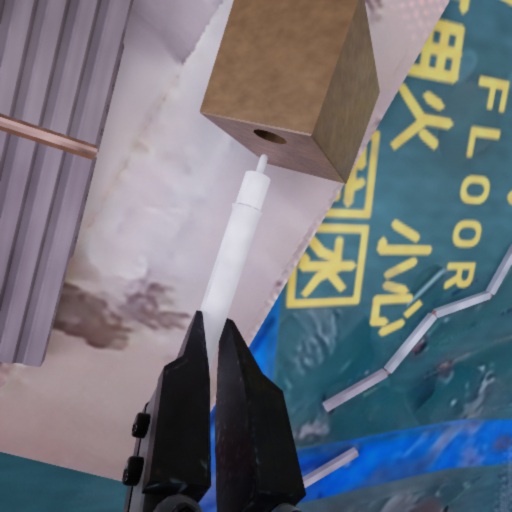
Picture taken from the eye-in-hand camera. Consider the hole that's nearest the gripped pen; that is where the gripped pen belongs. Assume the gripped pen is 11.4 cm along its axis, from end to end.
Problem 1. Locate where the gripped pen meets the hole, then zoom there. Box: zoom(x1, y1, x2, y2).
zoom(190, 80, 370, 260)
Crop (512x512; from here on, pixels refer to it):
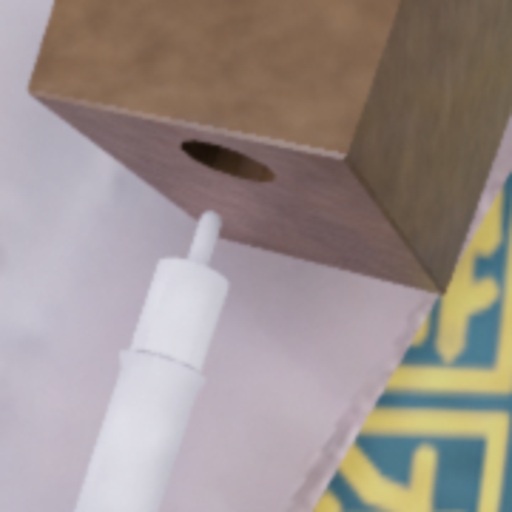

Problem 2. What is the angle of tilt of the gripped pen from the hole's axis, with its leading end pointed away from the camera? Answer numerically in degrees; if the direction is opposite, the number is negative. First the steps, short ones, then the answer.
If it were straight, the gripped pen would be seen about 80° from end-on
It's seen about 70° from end-on
Its tail end leans 80 - 70 = 10° towards the camera, so its leading end points away from the camera
Final answer: 10

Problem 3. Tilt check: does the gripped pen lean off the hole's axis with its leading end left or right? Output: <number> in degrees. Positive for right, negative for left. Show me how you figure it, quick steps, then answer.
Leading end at x=213, y=212
30 mm back along its center line: x=142, y=432
If it were straight, that would be at x=140, y=433
The difference has a component of 1.5 px right
At about 7.73 px/mm, that's 1.5 / 7.73 = 0.2 mm
Its tail end leans asin(0.2 / 30) = 0° that way
Final answer: 0

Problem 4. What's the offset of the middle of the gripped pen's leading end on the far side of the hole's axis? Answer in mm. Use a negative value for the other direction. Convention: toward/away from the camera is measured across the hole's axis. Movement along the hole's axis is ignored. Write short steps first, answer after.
Leading end at x=213, y=212, hole at x=227, y=161
Gap along the axis ≈ 5.3 mm
Pushed straight in, it lands at x=227, y=171
Its miss has a component of 9.5 px away from the camera
Scale that way ≈ 1.9 px/mm
Offset = 9.5 / 1.9 = 5.0 mm
Final answer: 5.0

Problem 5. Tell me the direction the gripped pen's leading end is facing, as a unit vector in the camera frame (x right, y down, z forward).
[0.31, -0.95, 0.05]

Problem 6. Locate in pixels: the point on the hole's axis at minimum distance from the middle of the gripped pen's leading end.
x=213, y=204
